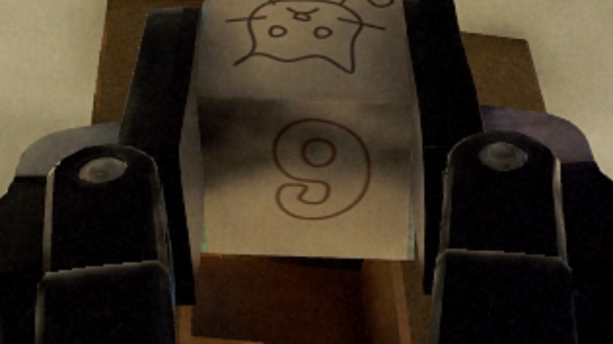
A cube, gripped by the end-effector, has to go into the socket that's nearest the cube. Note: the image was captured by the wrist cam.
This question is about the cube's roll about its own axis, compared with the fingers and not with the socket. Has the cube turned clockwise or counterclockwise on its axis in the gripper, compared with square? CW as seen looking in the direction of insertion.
clockwise
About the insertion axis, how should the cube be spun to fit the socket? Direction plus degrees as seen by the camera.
CCW 6°
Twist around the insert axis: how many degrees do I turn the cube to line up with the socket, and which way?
6°, counterclockwise
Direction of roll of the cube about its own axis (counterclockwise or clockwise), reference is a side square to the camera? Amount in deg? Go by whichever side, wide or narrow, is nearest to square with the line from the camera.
5° clockwise
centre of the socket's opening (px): (293, 264)
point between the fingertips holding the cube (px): (301, 70)
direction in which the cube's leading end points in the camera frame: [0.03, 0.80, 0.60]
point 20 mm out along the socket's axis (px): (319, 173)
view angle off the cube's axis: 45°
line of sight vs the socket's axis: 43°
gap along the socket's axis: 17.7 mm
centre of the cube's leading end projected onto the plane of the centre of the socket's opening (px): (290, 263)
